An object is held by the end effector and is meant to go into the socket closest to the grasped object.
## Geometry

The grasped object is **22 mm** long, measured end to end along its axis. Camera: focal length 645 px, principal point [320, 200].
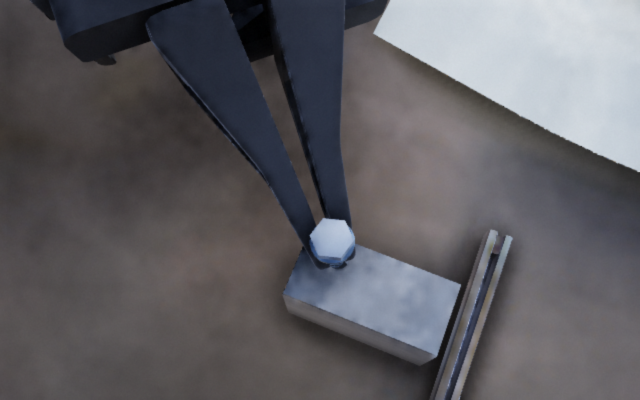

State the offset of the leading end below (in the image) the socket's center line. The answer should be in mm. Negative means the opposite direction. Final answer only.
+2

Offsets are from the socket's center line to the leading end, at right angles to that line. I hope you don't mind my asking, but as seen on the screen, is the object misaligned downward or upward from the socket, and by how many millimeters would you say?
Downward, 2 mm

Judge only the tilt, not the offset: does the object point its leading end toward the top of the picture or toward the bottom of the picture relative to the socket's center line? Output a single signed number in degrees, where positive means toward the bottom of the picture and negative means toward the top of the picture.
0

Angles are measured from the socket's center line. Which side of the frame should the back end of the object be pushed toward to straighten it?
Right

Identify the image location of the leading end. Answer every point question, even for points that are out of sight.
[334, 258]

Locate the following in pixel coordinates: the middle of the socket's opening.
[338, 258]

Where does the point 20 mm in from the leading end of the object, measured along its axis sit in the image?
[332, 239]

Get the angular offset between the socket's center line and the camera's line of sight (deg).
13°

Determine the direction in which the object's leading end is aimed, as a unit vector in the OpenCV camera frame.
[0.05, 0.33, 0.94]

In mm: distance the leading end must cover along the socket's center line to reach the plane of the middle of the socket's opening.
Can't tell exactly from nearly end-on: about 3 to 24 mm. A look from the side would settle it.

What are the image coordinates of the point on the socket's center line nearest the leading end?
[338, 249]

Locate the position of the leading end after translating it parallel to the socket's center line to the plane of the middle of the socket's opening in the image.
[334, 266]

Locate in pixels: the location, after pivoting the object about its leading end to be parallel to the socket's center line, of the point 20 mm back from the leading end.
[335, 240]
